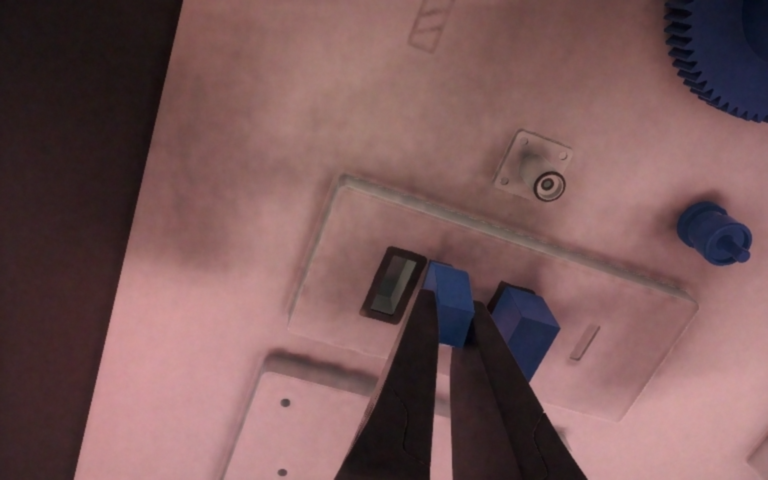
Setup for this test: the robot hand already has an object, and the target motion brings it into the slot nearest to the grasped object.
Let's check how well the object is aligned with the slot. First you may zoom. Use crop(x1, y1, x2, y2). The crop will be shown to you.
crop(360, 170, 550, 360)
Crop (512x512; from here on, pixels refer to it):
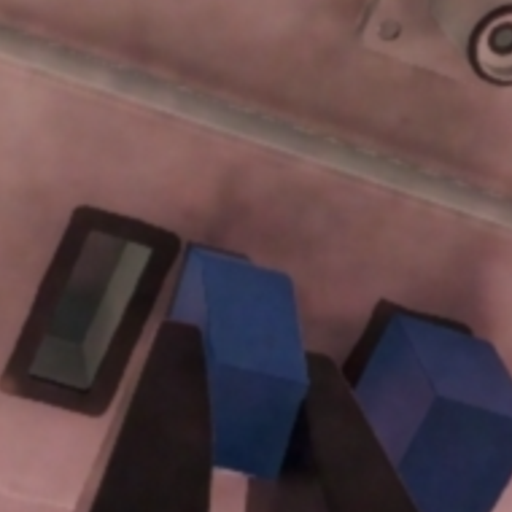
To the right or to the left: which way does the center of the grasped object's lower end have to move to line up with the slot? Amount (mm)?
10.5 mm left
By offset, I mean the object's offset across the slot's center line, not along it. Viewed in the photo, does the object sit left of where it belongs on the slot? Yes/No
No
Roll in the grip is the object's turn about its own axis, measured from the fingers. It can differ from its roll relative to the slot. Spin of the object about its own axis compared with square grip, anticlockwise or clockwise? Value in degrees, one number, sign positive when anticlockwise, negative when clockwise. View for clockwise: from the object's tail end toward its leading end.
-1
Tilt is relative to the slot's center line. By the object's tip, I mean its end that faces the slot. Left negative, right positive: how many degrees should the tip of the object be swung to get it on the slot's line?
5°
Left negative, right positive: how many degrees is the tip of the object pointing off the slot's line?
-5°
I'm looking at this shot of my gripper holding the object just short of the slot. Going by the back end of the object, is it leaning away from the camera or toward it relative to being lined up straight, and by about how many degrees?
Toward the camera, 11°
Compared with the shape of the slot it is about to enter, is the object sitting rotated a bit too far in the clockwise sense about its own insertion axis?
No
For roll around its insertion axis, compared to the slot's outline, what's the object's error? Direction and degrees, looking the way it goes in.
Counterclockwise 5°
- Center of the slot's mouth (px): [89, 314]
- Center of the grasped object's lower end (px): [192, 329]
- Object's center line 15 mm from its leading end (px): [221, 379]
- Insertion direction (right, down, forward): [-0.06, -0.43, 0.90]
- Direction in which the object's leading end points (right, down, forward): [-0.11, -0.24, 0.96]
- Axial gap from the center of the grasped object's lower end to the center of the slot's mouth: 4.3 mm
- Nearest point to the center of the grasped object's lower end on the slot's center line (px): [92, 334]
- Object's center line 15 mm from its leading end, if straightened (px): [213, 407]
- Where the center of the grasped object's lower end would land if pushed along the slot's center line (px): [187, 308]
